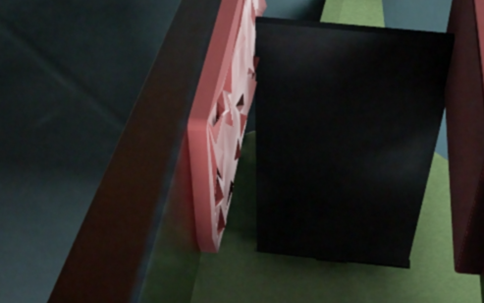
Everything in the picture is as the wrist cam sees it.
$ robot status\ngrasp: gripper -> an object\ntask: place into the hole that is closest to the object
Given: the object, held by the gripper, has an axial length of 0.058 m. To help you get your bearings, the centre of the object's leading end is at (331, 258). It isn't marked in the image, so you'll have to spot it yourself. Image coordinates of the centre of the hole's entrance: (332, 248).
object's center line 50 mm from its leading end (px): (353, 62)
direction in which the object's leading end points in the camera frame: [-0.02, 0.67, 0.74]
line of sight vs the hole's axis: 37 degrees
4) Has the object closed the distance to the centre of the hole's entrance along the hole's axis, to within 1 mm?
yes
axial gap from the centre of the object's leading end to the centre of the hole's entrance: 0 mm
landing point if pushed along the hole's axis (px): (331, 258)
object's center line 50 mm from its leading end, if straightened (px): (357, 58)
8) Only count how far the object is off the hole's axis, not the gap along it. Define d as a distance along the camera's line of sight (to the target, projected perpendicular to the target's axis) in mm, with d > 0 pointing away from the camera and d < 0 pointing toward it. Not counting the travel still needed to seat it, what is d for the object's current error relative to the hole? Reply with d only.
-2
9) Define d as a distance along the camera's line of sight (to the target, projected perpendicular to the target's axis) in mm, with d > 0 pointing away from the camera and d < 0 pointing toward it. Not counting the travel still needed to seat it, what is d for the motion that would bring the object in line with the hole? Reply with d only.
2
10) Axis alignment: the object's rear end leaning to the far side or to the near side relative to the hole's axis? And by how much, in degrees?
near side, 1 degree
